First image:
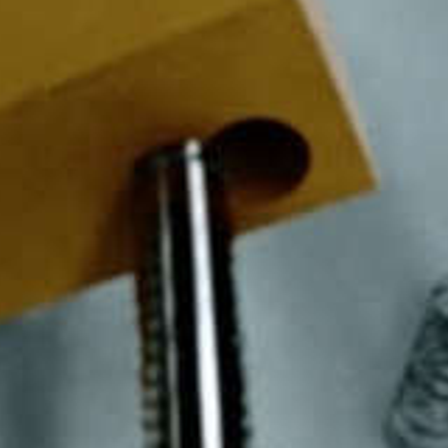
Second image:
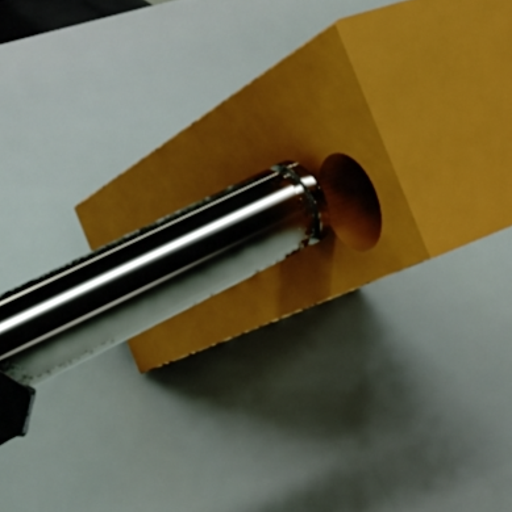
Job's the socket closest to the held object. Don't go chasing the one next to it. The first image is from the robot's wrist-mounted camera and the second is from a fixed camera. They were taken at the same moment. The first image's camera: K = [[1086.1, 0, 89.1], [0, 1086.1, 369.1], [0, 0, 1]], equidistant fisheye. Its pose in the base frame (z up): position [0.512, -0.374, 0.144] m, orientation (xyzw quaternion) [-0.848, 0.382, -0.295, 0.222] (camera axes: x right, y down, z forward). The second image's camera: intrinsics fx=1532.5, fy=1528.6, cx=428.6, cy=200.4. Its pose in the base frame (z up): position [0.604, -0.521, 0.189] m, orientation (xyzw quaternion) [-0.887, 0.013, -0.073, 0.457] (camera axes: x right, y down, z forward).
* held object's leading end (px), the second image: (305, 198)
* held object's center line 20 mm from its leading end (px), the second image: (184, 258)
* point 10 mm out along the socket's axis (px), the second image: (288, 225)
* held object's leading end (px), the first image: (179, 174)
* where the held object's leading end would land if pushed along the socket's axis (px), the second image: (310, 197)
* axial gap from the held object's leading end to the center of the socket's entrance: 0.8 mm
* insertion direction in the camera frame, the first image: [0.00, -0.77, 0.64]
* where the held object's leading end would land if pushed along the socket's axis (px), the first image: (178, 170)
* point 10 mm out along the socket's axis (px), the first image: (264, 218)
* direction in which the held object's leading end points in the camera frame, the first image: [0.00, -0.83, 0.55]
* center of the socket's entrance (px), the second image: (349, 202)
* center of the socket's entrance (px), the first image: (255, 163)
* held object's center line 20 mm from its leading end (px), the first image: (188, 305)
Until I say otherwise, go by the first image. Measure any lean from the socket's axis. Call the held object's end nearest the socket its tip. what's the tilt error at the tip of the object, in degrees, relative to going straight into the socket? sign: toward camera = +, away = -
+6°
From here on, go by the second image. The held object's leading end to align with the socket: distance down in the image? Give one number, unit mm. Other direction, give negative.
2.5
